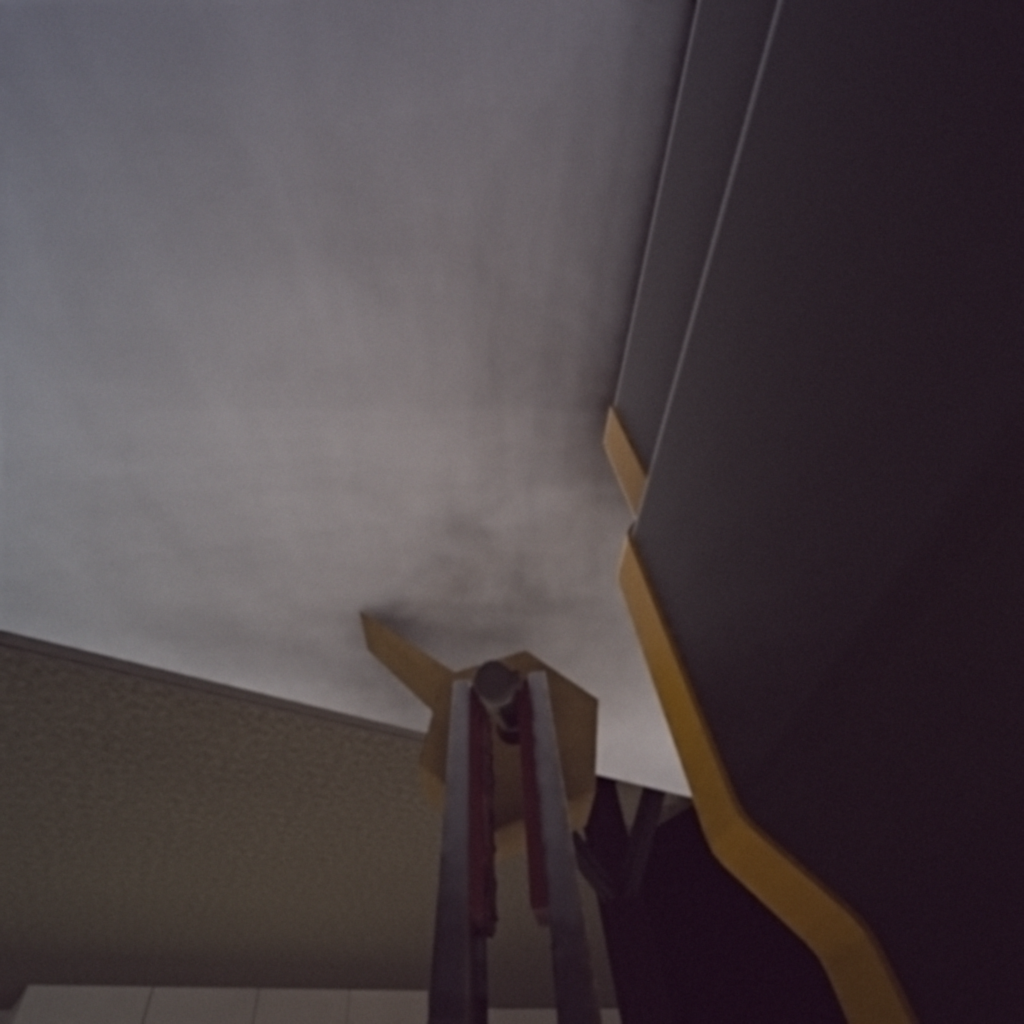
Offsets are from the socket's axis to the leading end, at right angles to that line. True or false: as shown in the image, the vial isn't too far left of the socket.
False
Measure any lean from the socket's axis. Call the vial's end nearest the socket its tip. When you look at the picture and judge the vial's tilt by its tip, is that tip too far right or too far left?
The tip is too far right.
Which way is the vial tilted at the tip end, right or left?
Right
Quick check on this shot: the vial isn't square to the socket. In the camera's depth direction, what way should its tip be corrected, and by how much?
Toward the camera, 23°
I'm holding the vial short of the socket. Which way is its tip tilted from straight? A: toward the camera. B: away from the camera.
B
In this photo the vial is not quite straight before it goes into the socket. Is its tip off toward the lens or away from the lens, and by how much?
Away from the lens, 23°
